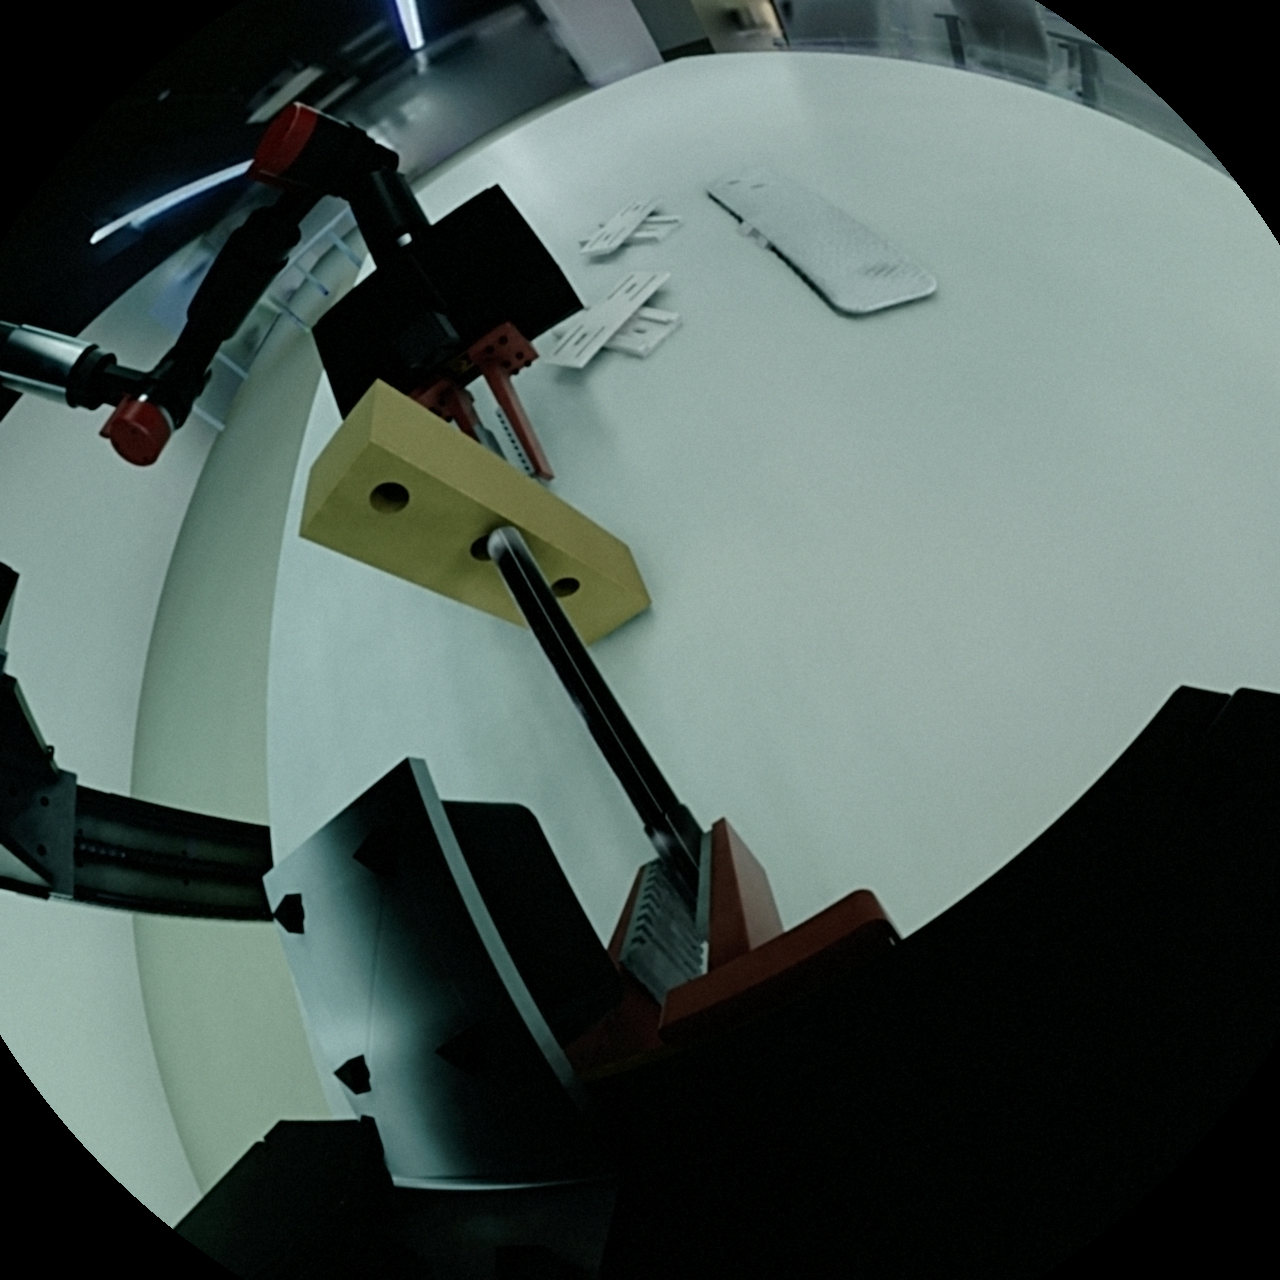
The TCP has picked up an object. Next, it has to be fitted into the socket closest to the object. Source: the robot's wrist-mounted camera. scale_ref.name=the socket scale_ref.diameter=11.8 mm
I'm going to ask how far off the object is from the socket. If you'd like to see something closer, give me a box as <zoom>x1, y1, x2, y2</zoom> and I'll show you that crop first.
<zoom>420, 460, 570, 610</zoom>
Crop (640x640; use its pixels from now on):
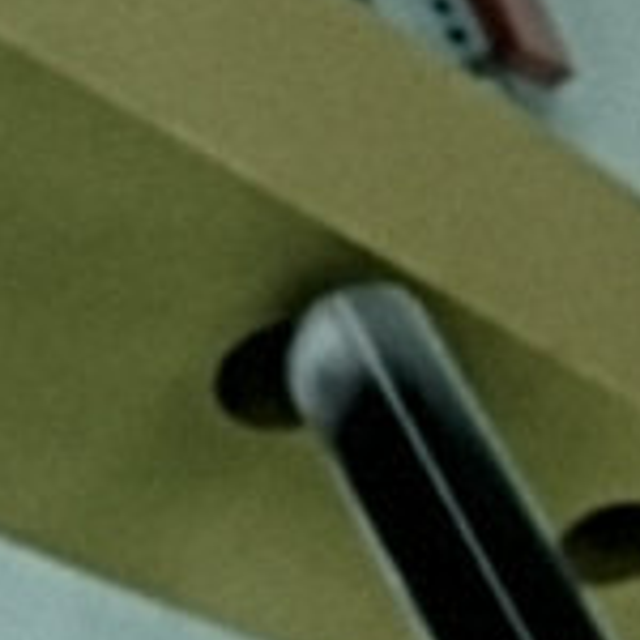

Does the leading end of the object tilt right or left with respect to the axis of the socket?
Left

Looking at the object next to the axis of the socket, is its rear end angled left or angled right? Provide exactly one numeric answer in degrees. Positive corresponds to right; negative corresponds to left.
+13

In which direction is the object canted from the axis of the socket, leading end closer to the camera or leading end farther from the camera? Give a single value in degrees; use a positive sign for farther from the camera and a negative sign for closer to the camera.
-4

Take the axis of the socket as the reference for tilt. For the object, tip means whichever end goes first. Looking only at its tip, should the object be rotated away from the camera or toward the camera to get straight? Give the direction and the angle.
Away from the camera, 4°

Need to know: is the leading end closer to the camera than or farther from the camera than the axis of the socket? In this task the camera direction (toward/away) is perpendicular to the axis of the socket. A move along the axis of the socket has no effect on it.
Closer

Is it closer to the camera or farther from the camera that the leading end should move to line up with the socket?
Farther
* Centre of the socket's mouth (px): (289, 378)
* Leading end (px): (343, 327)
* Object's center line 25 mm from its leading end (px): (483, 580)
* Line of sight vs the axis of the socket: 47 deg
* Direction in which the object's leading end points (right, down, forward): [-0.51, -0.78, 0.35]
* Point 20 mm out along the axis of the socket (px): (329, 578)
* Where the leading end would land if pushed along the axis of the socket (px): (335, 293)
